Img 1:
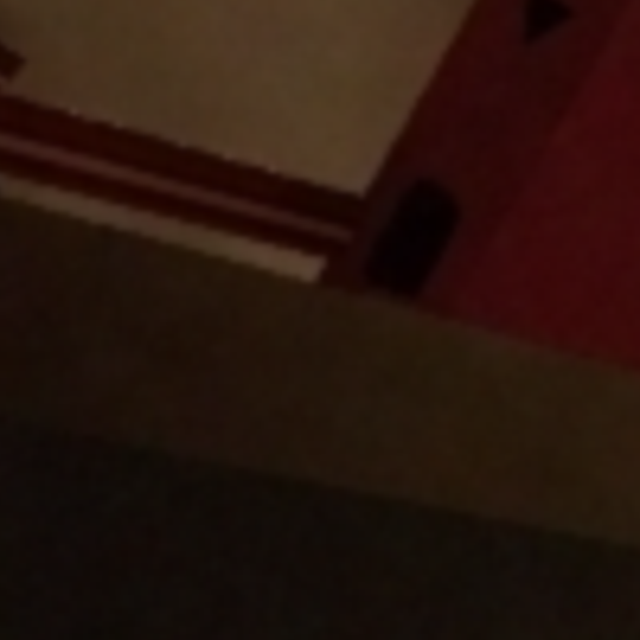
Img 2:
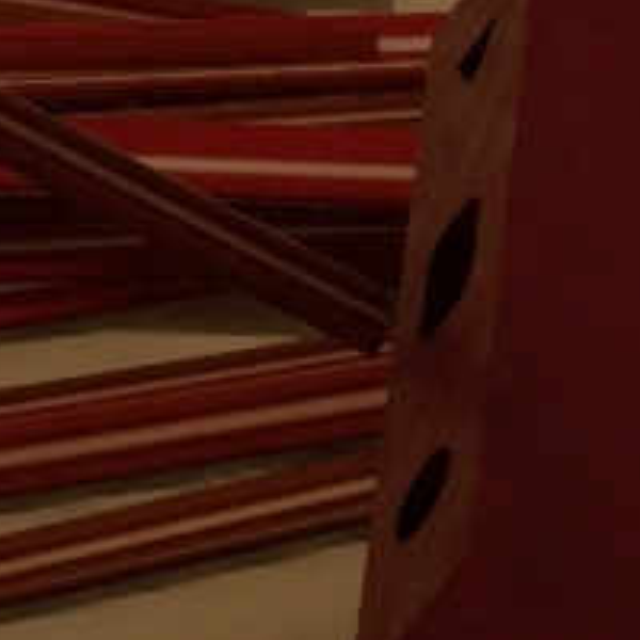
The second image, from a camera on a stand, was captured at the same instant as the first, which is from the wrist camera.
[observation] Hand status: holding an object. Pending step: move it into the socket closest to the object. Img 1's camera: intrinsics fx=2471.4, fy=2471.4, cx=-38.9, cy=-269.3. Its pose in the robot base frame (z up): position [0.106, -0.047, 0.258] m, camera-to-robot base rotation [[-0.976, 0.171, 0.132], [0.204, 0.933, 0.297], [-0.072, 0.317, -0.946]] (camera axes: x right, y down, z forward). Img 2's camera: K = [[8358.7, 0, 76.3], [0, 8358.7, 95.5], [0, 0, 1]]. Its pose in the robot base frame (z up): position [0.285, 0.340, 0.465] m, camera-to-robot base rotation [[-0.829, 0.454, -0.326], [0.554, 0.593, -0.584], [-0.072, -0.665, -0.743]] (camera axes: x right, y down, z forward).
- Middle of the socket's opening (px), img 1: (411, 242)
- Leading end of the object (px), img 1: (348, 228)
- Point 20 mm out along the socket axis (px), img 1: (249, 195)
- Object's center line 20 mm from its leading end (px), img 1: (184, 183)
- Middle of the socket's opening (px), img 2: (450, 267)
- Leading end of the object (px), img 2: (380, 324)
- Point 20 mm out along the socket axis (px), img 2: (167, 120)
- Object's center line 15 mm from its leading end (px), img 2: (169, 215)
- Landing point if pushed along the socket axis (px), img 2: (407, 338)
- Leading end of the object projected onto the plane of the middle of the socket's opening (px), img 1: (363, 233)
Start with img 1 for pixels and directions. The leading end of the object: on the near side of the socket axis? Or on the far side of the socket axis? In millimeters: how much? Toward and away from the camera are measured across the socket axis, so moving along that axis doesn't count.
Far side, 5 mm
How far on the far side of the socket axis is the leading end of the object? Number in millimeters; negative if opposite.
5
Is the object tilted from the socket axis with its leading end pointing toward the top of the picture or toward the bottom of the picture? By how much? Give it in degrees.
0 degrees
